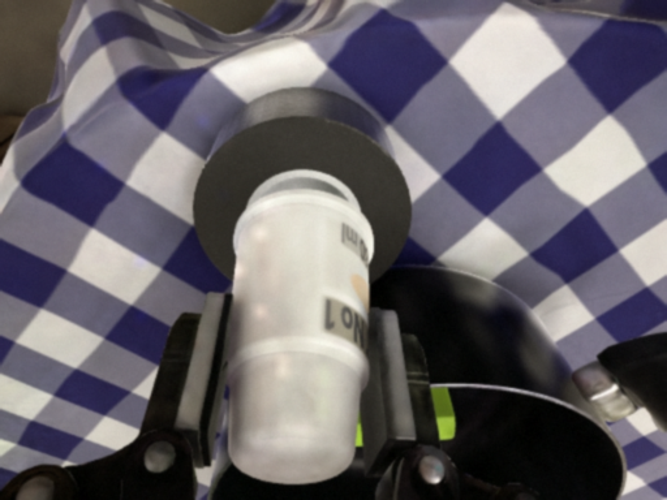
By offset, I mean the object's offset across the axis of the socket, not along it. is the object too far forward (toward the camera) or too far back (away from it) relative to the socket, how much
too far forward, 34 mm

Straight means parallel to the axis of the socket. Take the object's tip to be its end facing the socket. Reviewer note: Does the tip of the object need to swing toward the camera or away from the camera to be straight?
The tip needs to swing 11° away from the camera.

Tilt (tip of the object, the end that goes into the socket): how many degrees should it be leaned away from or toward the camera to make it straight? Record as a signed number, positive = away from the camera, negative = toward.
11°

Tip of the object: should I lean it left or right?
Left.

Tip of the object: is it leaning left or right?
Right.

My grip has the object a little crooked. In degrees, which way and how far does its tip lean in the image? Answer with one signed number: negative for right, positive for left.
-2°
